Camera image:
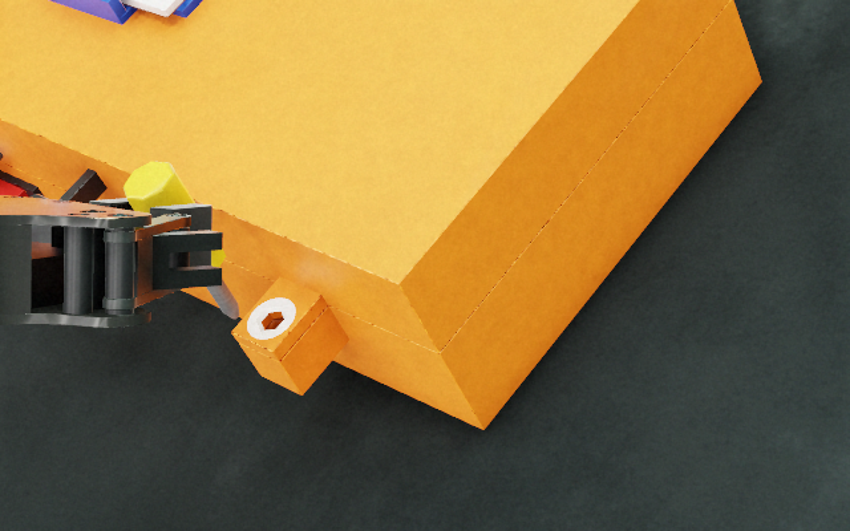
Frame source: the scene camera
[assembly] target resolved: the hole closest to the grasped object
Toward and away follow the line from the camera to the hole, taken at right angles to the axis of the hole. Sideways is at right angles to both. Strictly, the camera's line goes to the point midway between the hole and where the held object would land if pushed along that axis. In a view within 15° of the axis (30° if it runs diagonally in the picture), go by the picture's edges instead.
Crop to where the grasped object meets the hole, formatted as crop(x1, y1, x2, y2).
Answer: crop(180, 250, 320, 390)
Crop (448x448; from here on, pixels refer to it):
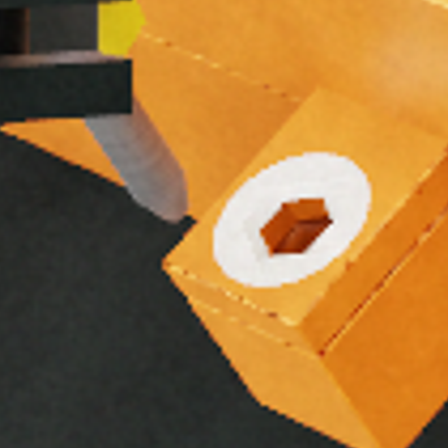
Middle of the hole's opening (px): x=291, y=219
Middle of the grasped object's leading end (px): x=178, y=213
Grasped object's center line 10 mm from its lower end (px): x=129, y=139
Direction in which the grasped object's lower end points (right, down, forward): [0.35, 0.66, 0.66]
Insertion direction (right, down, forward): [0.36, 0.64, 0.68]
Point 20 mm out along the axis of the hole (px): x=194, y=76
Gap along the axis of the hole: 7.1 mm
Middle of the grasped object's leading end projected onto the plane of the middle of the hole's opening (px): x=212, y=263
